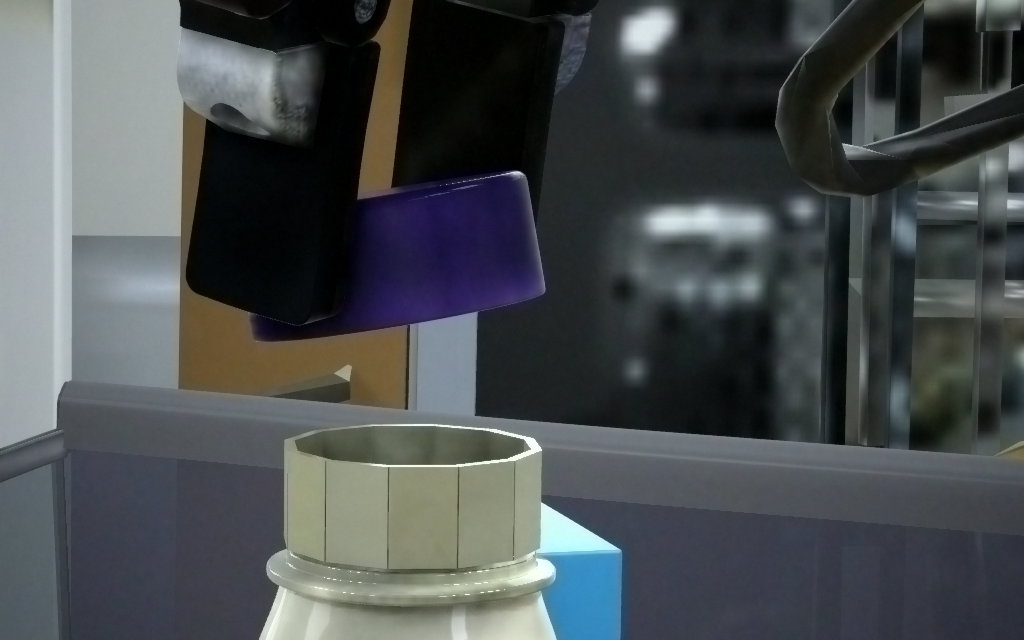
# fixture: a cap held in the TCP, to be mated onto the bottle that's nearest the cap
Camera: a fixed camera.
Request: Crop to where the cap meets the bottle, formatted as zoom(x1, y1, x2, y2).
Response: zoom(160, 70, 730, 640)
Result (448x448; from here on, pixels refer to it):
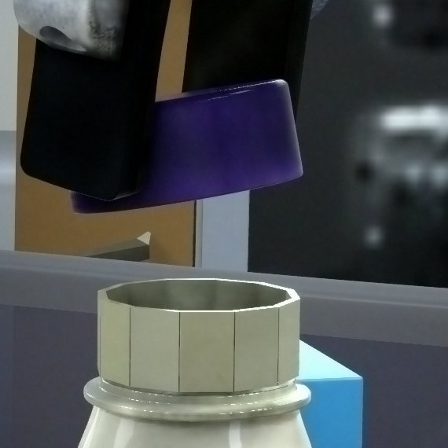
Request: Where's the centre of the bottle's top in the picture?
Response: [197, 294]
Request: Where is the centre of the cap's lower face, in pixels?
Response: [189, 194]
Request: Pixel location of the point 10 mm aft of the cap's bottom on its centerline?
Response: [179, 139]
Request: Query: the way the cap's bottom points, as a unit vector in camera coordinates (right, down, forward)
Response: [0.17, 0.98, 0.06]
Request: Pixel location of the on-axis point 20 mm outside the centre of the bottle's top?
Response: [199, 182]
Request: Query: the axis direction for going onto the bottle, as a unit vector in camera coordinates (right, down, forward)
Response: [-0.02, 0.99, 0.13]
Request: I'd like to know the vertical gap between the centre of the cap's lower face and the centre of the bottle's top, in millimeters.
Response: 17.7 mm
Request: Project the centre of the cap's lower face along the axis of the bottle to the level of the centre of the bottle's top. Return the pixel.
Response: [187, 293]
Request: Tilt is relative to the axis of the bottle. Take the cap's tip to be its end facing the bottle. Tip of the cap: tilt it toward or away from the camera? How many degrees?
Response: Away, 4°
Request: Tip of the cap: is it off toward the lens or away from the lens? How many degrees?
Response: Toward the lens, 4°
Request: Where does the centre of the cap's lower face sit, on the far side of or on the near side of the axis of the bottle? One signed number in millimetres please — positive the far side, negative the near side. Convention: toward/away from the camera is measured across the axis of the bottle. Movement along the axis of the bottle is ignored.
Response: +0.8
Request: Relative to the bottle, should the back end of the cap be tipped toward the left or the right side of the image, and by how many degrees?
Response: Toward the right side, 11 degrees
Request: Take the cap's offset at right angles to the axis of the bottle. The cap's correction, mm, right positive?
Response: 1.8 mm
